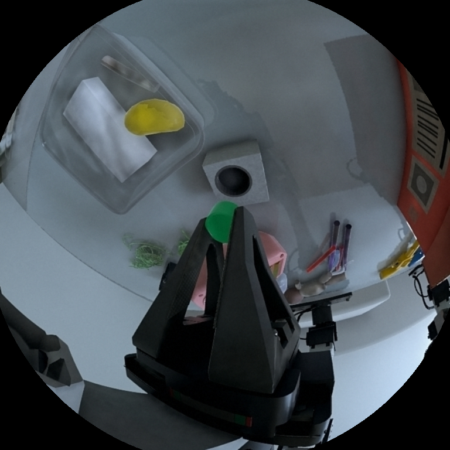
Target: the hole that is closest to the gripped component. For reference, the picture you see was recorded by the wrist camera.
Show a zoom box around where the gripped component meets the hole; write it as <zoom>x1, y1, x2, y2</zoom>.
<zoom>190, 160, 310, 280</zoom>
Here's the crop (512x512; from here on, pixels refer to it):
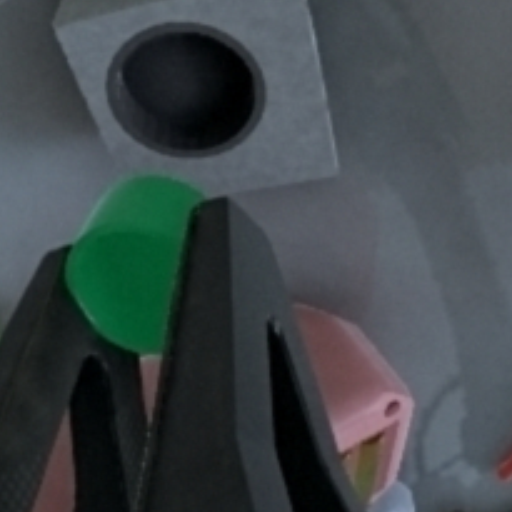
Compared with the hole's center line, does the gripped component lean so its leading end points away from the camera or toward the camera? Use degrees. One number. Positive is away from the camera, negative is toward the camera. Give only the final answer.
10
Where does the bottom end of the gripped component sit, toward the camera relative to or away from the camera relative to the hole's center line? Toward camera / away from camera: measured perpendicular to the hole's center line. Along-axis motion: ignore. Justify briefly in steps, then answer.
Leading end at (163, 241), hole at (186, 94)
Gap along the axis ≈ 27.8 mm
Pushed straight in, it lands at (173, 122)
Its miss has a component of 29.1 px away from the camera
Scale that way ≈ 4.84 px/mm
Offset = 29.1 / 4.84 = 6.0 mm
So: away
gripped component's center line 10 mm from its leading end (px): (144, 285)
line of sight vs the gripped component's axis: 38 deg
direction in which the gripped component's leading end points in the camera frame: [0.26, -0.61, 0.75]
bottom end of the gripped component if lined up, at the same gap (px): (178, 211)
